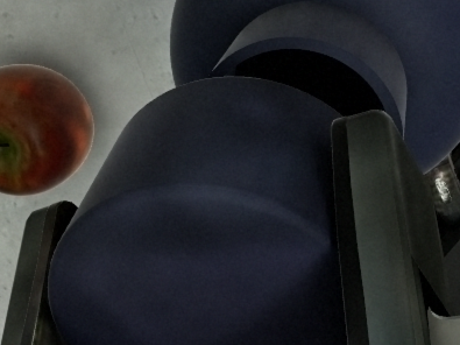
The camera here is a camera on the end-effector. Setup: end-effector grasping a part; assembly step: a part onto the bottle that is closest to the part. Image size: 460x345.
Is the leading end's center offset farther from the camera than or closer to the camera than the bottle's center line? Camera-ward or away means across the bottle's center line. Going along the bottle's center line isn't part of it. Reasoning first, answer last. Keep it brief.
Leading end at (244, 199), bottle at (293, 140)
Gap along the axis ≈ 18.4 mm
Pushed straight on, it lands at (267, 146)
Its miss has a component of 15.6 px farther from the camera
Scale that way ≈ 5.15 px/mm
Offset = 15.6 / 5.15 = 3.0 mm
=> Farther

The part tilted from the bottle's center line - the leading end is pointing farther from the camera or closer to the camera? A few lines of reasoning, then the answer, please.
Leading end at (244, 199)
20 mm back along its center line: (221, 289)
If it were straight, that would be at (211, 276)
The difference has a component of 9.0 px farther from the camera
At about 5.96 px/mm, that's 9.0 / 5.96 = 1.5 mm
Its rear end leans asin(1.5 / 20) = 4° that way, so its leading end points closer to the camera
=> Closer

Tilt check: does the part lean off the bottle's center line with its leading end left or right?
Left

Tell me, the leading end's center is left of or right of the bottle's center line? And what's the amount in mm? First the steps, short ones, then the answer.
Leading end at (244, 199), bottle at (293, 140)
Gap along the axis ≈ 18.4 mm
Pushed straight on, it lands at (267, 146)
Its miss has a component of 21.7 px left
Scale that way ≈ 5.8 px/mm
Offset = 21.7 / 5.8 = 3.7 mm
=> Left, 3.7 mm

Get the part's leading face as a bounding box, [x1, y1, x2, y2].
[111, 73, 387, 301]

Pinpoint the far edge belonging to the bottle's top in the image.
(259, 222)

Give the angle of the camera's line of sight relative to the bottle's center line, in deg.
27 degrees

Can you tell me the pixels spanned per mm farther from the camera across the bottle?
5.2

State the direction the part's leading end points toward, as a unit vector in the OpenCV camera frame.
[0.19, -0.58, 0.80]
